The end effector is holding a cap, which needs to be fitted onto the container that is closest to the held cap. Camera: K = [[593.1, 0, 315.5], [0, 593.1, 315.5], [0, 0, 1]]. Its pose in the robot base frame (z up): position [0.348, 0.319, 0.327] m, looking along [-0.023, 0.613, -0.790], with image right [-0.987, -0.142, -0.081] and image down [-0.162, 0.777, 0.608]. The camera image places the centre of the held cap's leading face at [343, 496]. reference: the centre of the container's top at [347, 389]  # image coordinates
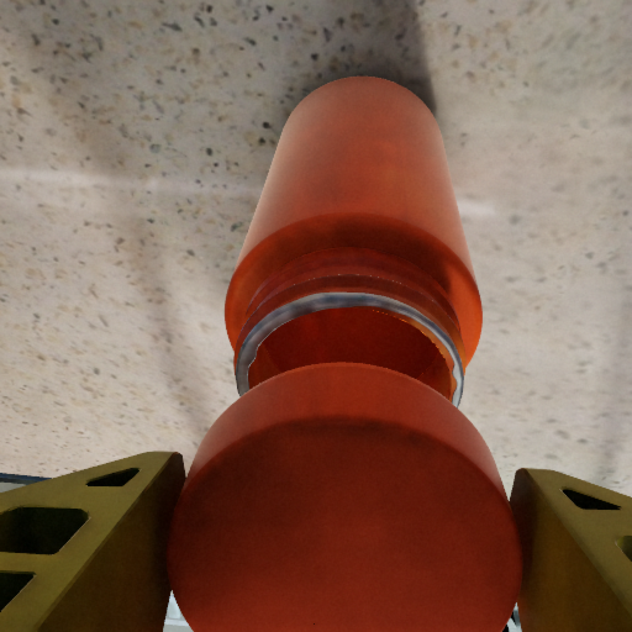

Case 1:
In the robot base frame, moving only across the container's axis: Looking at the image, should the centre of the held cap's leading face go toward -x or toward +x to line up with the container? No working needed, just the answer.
+x
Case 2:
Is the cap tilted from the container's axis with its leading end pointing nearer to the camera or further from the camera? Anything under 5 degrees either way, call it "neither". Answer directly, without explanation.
further
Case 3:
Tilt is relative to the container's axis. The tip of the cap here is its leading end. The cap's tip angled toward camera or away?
away
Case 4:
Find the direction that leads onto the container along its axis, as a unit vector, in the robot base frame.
[0.00, 0.00, -1.00]
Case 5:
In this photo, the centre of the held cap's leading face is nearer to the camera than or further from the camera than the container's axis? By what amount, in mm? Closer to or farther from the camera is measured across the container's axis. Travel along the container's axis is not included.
10 mm further
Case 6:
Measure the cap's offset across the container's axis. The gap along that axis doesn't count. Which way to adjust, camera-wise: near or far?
Near.
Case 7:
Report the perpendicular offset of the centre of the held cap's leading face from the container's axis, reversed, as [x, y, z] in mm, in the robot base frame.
[1.5, -9.9, 0.0]
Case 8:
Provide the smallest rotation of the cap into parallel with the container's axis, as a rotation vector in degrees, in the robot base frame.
[-18, -1, 0]
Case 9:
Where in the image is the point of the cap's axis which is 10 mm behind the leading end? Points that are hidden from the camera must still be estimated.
[342, 536]
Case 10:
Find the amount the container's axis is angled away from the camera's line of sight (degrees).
45
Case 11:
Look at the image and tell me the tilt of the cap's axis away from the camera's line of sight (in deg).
36
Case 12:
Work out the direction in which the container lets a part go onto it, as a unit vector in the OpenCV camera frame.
[0.08, -0.61, 0.79]
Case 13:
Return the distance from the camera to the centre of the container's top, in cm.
10.8 cm
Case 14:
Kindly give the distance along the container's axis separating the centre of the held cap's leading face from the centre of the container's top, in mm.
16
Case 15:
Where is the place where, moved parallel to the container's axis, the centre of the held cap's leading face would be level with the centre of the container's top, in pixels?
[346, 427]
